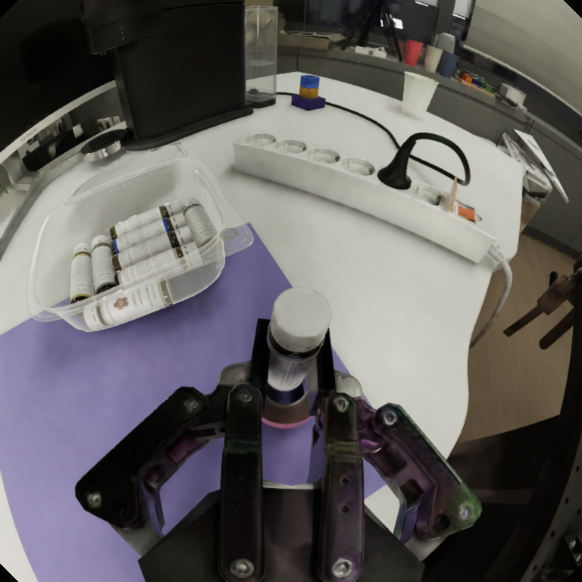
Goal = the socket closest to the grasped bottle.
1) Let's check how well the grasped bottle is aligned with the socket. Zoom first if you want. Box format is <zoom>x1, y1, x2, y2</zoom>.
<zoom>230, 300, 360, 430</zoom>
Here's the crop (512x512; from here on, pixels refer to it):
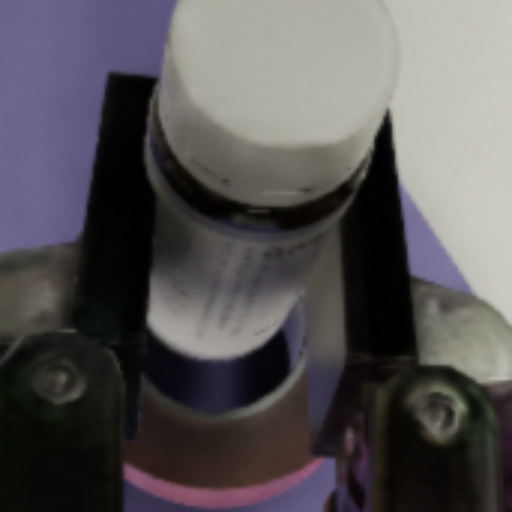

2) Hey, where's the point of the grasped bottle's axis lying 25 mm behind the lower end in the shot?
[228, 236]

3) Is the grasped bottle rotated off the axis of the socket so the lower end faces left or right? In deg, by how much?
4° left

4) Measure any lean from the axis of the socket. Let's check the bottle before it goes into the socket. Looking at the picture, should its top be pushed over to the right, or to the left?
Left

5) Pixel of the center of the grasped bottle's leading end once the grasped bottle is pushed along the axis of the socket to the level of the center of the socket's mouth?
[211, 295]

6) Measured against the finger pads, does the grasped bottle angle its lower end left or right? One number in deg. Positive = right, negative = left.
0

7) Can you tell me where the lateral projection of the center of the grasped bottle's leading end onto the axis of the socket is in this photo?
[219, 322]

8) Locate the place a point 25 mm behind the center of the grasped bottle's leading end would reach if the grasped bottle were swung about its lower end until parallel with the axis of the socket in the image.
[216, 235]

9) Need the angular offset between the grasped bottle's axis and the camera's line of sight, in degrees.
18

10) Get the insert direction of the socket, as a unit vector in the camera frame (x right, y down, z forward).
[-0.05, 0.56, 0.83]

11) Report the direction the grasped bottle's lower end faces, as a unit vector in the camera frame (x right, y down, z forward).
[-0.11, 0.56, 0.82]

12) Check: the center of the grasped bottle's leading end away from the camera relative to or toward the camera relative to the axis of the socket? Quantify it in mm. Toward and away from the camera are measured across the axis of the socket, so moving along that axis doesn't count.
4.8 mm away

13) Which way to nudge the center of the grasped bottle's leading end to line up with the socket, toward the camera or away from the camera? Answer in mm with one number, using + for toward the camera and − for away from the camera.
+4.8

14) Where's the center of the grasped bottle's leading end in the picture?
[211, 291]

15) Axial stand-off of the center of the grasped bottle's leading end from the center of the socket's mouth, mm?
2.4 mm

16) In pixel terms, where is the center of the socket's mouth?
[218, 326]

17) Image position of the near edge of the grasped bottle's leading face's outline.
[203, 364]
